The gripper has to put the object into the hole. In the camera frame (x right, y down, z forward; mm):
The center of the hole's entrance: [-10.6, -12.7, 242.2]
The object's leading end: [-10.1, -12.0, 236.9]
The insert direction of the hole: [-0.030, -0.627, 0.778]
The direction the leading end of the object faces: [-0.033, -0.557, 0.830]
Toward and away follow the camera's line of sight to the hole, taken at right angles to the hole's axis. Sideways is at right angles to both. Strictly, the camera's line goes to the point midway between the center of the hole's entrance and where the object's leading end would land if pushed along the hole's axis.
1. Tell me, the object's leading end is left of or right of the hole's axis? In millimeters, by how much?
0 mm
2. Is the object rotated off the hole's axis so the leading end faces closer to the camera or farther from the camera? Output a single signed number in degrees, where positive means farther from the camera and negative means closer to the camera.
+5
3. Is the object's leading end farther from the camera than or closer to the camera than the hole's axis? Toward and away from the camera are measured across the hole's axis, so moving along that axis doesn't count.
Closer
